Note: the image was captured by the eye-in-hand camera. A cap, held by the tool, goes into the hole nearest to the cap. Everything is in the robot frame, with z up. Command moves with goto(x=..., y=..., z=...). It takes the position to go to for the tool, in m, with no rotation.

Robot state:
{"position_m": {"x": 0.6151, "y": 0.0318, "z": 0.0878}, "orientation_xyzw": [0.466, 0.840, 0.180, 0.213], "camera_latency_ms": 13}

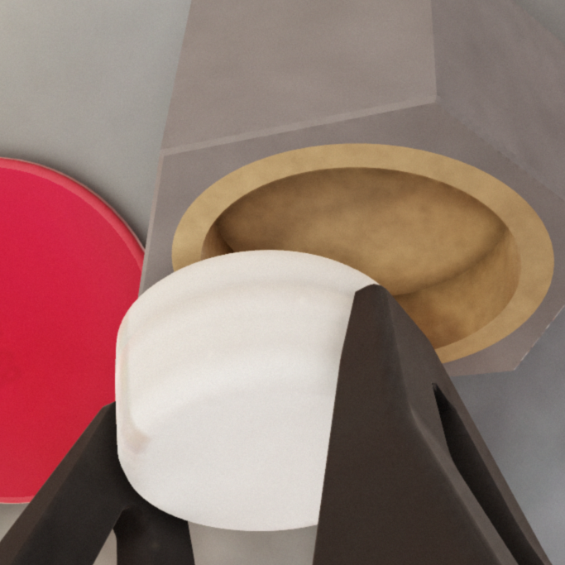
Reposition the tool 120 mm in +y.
goto(x=0.6151, y=0.1518, z=0.0878)
